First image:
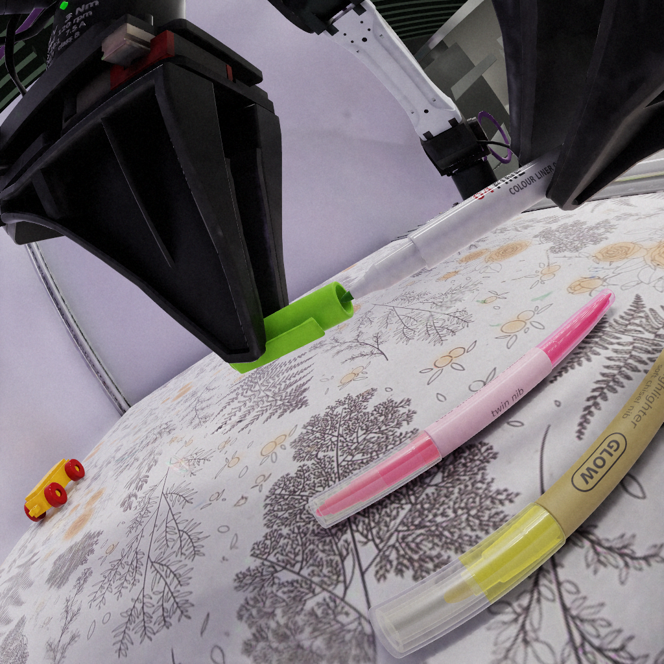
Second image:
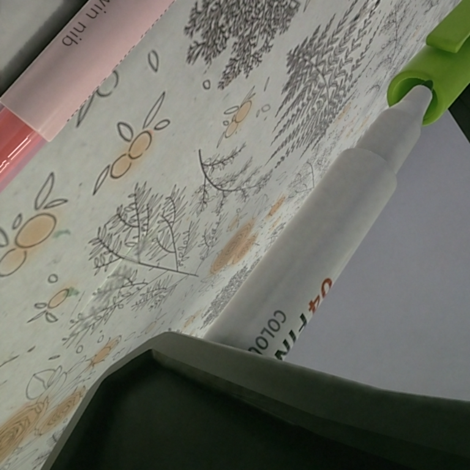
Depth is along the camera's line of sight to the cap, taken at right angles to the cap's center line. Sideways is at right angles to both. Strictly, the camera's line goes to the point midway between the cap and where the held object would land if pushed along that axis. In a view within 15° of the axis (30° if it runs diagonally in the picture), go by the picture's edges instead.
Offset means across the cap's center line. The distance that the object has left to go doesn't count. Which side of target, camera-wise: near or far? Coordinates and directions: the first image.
Near.
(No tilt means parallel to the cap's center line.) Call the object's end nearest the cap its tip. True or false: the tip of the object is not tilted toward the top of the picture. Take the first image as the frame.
True
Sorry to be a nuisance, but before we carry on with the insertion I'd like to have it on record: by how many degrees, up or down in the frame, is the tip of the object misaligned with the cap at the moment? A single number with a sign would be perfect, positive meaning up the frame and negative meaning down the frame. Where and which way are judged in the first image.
-6°
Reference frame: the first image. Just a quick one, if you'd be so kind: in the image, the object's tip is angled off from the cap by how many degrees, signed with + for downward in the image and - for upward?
+6°
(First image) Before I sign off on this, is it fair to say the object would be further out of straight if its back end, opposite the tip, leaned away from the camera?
Yes
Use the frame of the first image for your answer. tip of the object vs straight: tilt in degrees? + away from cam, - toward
-9°
